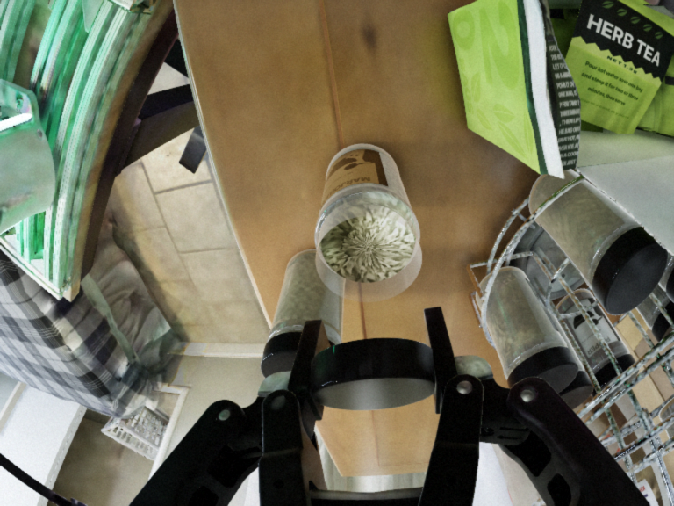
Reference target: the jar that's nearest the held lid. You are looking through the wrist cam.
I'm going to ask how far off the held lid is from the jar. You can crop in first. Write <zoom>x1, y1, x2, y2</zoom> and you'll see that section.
<zoom>190, 160, 510, 480</zoom>
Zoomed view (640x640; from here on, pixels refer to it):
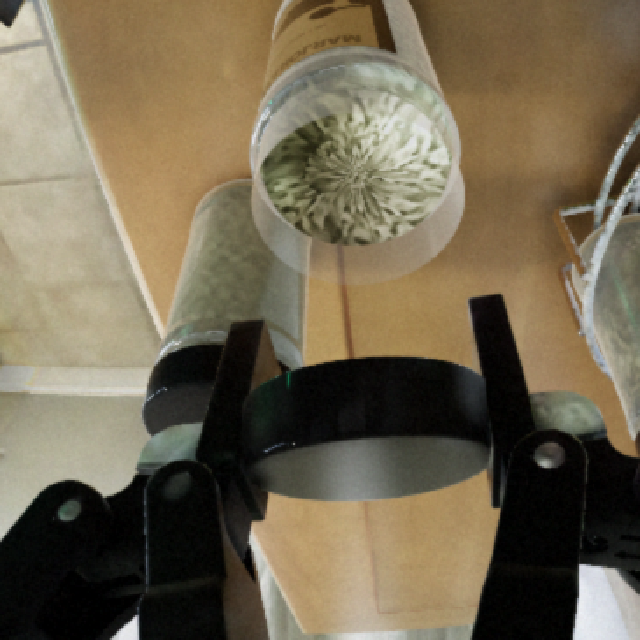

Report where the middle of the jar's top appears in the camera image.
(356, 174)

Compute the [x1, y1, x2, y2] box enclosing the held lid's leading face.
[243, 355, 489, 445]

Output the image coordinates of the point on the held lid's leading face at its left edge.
(244, 414)

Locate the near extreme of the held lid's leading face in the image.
(364, 355)

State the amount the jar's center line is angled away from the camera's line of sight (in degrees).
34 deg

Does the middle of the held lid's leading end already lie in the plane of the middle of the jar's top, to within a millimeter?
No

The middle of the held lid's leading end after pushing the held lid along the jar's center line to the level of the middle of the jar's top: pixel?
(359, 268)

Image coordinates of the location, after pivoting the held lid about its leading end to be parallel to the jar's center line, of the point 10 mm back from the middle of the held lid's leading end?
(368, 455)

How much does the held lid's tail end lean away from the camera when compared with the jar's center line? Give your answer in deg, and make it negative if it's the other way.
14

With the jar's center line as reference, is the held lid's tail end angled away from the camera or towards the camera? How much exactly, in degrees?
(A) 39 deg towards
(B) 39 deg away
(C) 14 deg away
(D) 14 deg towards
C

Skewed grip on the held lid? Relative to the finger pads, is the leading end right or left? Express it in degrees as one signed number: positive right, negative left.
-2

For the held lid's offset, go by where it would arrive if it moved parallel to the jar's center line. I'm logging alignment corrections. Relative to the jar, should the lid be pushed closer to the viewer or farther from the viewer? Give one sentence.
It should be pushed closer to the viewer.
